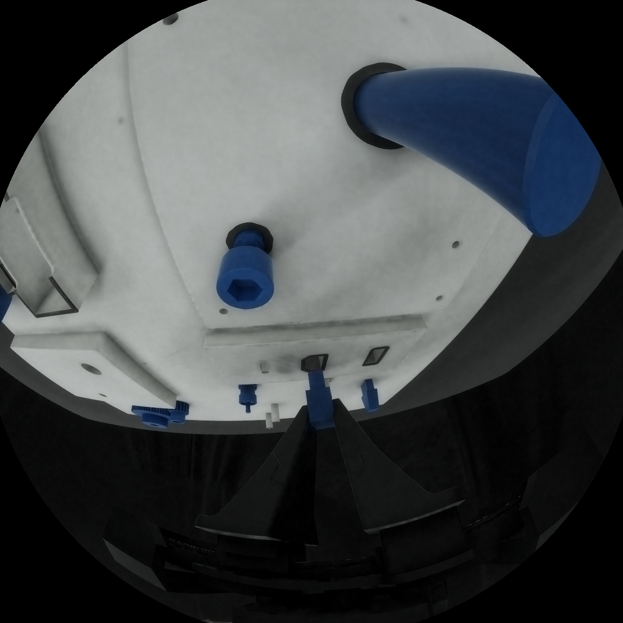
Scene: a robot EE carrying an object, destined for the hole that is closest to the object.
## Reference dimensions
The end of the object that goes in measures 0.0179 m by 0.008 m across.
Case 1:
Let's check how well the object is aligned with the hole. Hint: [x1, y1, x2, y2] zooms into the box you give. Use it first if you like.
[260, 350, 360, 450]
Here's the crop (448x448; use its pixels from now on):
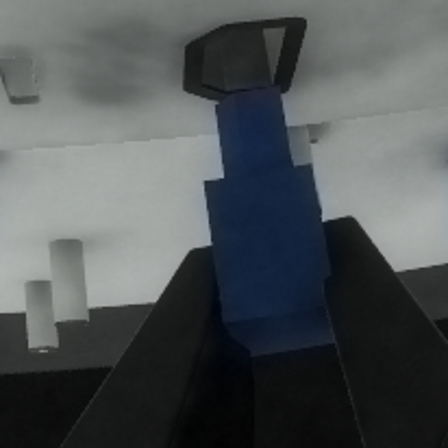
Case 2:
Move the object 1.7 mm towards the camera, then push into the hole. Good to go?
No. Swing the object's back end 3 deg away from the camera, pivoting on its leading end. Turn it 8 deg clockwise, as seen from its back end. Then make that move, and slide it straight in.
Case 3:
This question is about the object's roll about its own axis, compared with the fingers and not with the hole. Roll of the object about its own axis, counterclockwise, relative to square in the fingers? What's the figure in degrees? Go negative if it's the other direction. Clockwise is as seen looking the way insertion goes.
-7
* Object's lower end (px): (252, 120)
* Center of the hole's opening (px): (241, 64)
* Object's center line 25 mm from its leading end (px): (283, 315)
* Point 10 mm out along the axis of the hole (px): (252, 138)
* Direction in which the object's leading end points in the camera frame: [-0.13, -0.75, 0.65]
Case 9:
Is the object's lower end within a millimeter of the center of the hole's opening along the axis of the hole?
No
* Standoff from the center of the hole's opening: 7.1 mm
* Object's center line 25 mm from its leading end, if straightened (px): (283, 317)
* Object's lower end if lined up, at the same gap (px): (249, 116)
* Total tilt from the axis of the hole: 3 deg
